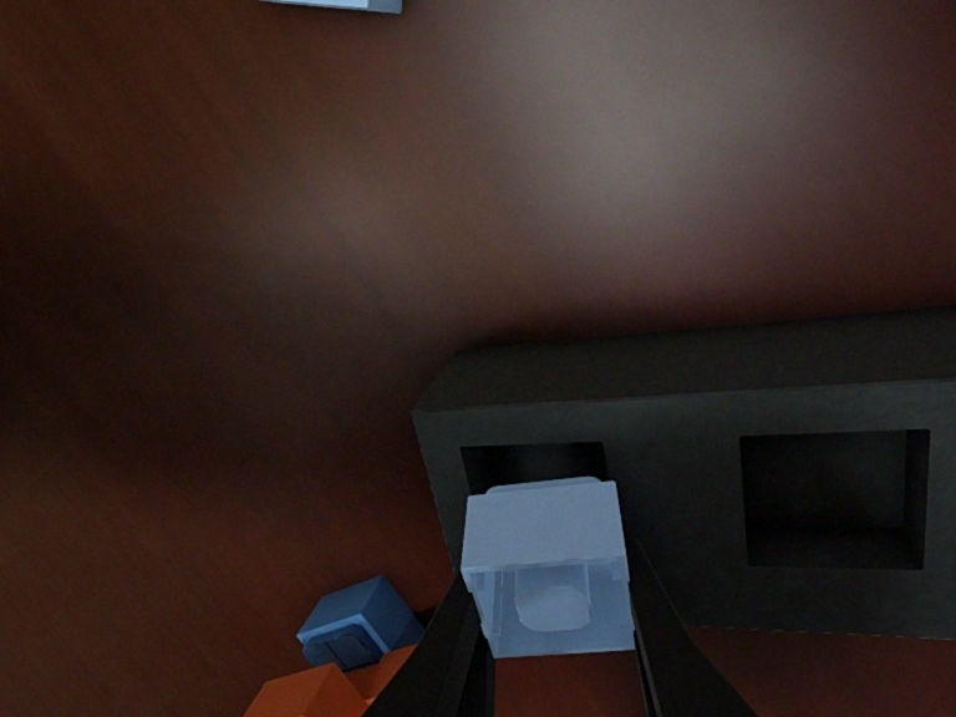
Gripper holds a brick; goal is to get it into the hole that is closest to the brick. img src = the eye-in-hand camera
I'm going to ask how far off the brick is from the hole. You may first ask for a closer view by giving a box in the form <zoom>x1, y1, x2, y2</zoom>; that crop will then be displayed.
<zoom>410, 280, 790, 660</zoom>
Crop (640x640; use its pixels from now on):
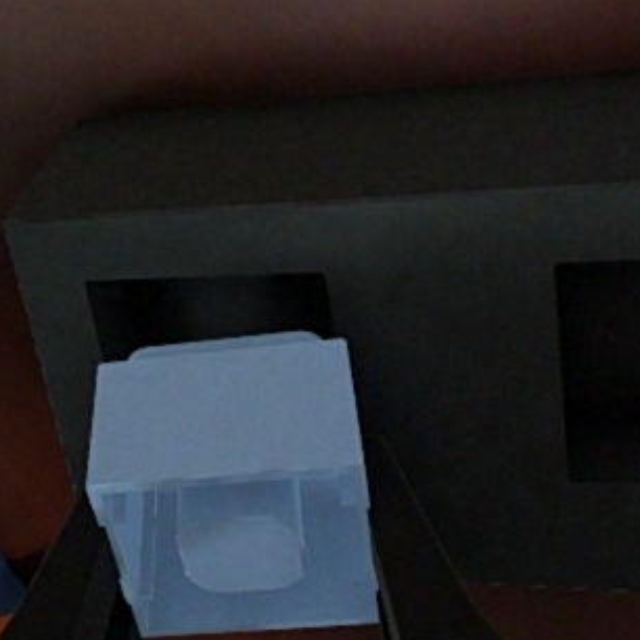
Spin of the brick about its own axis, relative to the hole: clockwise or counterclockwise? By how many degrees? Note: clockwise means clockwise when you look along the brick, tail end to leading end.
clockwise, 2°
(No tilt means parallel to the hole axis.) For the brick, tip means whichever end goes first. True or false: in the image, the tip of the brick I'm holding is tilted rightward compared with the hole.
False
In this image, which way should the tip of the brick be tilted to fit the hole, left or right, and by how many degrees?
Right, 14 degrees
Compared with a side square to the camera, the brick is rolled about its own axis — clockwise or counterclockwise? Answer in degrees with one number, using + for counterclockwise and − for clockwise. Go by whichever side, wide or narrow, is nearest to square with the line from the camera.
7
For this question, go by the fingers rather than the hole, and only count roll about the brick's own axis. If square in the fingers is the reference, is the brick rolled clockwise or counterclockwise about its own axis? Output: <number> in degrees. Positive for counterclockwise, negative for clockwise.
1
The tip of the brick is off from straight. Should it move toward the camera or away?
away
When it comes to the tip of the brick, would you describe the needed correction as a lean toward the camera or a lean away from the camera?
Away
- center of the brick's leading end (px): [236, 403]
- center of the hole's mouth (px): [220, 379]
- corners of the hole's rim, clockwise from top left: [83, 281], [324, 271], [355, 477], [130, 472]
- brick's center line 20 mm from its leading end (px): [240, 529]
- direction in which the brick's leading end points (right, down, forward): [0.06, -0.58, 0.81]
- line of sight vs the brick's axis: 49°
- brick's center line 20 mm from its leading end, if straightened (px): [207, 504]
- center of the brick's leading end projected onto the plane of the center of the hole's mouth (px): [242, 383]
